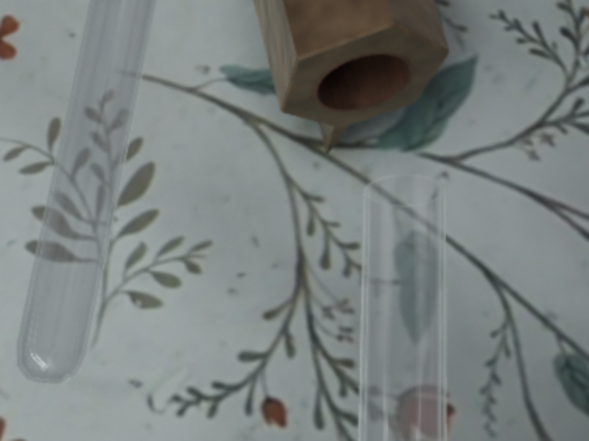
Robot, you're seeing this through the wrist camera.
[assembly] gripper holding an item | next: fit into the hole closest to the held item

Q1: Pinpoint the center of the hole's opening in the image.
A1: (363, 84)

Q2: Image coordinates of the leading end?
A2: (404, 191)

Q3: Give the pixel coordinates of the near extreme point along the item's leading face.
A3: (401, 173)

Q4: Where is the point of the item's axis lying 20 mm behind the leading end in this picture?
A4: (403, 309)

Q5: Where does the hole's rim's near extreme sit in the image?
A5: (356, 58)

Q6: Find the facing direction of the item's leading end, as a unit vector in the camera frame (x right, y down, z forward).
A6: [0.02, -0.97, 0.22]

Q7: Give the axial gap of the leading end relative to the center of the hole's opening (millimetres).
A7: 22.0

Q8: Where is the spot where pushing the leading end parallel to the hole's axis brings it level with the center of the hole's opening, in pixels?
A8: (371, 72)

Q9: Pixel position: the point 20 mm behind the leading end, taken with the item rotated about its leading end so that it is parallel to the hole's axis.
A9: (436, 307)

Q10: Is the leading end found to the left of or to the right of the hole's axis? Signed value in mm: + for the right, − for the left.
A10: +1.9

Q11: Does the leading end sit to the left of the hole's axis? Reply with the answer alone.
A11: no

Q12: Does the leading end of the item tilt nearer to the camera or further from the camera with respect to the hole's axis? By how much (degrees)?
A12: 6° further

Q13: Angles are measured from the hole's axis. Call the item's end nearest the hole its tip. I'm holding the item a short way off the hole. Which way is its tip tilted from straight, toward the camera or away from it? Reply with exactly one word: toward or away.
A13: away

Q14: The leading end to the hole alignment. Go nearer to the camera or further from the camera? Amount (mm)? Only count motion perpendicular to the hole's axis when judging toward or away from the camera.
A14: 2.9 mm further

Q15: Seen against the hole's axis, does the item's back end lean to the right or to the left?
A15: left
